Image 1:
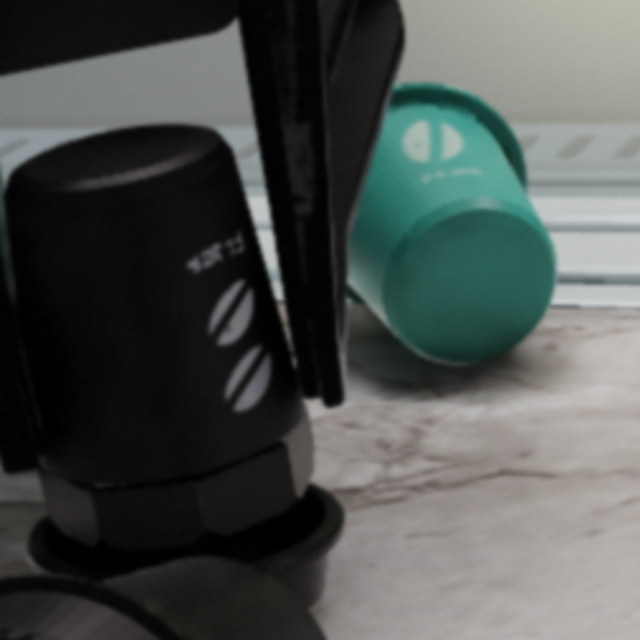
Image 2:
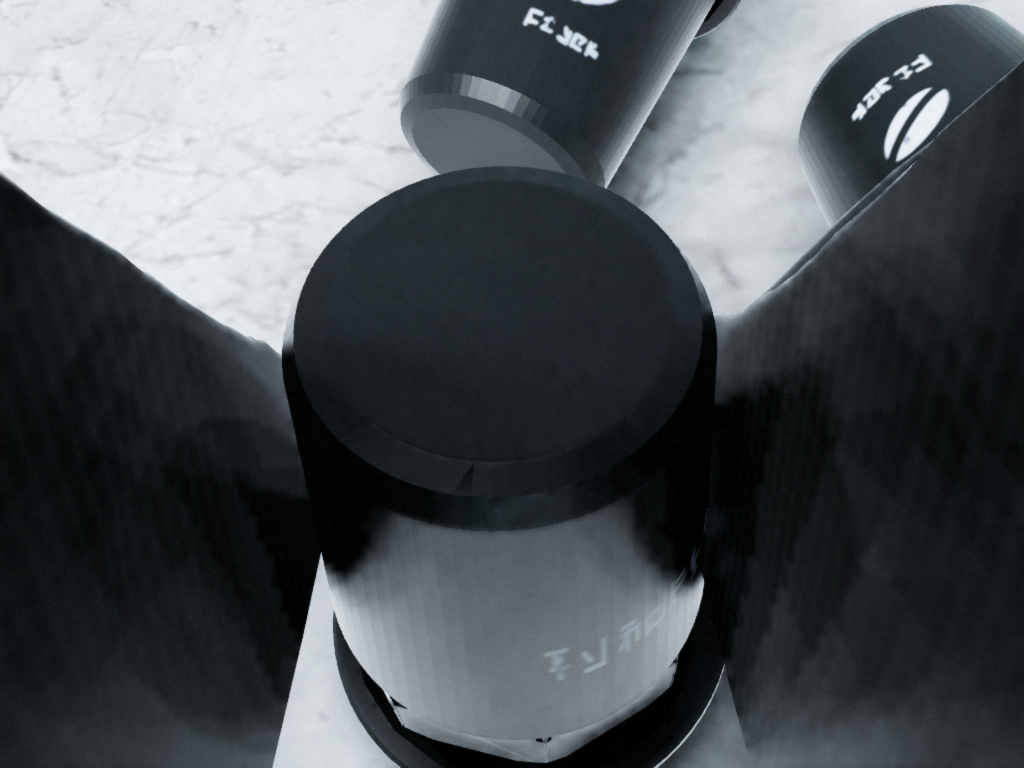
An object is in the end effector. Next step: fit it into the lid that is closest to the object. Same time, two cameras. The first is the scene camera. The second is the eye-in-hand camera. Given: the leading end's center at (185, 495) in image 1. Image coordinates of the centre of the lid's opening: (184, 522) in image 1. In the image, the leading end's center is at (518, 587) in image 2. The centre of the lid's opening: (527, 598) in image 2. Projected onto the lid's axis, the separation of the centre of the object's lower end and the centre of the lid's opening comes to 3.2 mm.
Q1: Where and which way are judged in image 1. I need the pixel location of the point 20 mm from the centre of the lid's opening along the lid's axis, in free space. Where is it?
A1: (166, 356)

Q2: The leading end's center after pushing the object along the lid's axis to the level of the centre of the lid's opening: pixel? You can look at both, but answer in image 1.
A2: (188, 521)

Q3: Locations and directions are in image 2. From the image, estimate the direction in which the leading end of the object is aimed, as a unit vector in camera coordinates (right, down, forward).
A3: [0.04, 0.55, 0.84]

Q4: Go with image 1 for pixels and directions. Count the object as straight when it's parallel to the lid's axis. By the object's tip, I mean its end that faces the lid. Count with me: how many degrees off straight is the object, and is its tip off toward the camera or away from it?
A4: 2 degrees, away from the camera.

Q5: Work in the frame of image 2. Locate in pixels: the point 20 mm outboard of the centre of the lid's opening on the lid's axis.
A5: (496, 505)

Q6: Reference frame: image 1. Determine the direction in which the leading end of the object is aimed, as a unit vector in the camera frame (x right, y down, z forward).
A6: [0.19, 0.92, 0.34]

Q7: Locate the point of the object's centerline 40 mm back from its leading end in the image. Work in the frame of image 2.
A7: (497, 318)

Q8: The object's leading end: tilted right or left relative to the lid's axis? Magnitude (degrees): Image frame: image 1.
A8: Right, 5°

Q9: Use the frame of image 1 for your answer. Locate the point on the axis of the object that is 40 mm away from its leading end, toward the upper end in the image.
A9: (115, 161)

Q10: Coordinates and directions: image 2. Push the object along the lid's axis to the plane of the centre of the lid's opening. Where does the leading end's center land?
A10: (523, 600)
